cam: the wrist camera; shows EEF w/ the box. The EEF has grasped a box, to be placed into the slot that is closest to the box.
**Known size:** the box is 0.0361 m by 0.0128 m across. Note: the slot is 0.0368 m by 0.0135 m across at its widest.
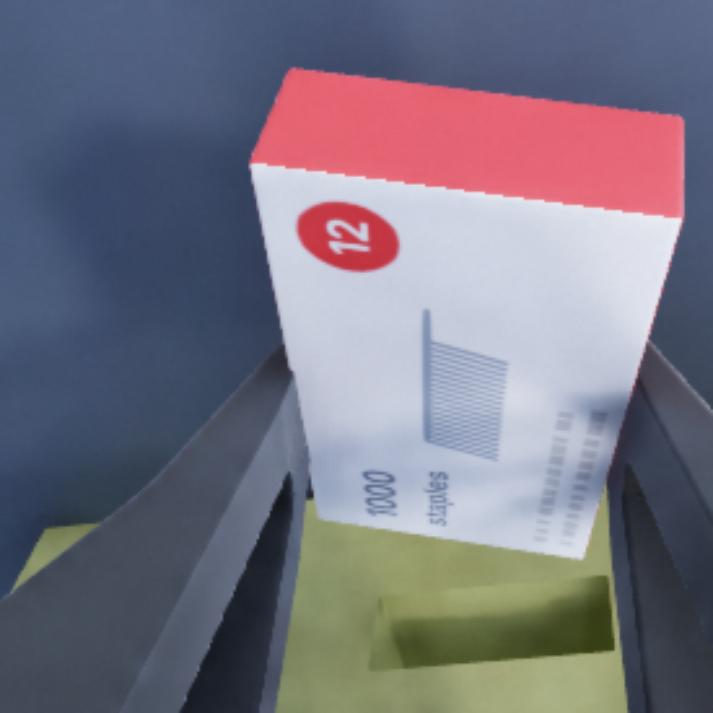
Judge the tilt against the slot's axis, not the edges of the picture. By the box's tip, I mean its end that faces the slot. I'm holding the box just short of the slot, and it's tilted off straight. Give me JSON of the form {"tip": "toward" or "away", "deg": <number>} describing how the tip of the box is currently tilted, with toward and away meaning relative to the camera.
{"tip": "away", "deg": 20.4}

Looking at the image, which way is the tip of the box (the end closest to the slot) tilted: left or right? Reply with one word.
left

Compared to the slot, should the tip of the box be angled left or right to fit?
Right.

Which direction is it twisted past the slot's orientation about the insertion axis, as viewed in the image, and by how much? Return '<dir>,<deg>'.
clockwise,7.4
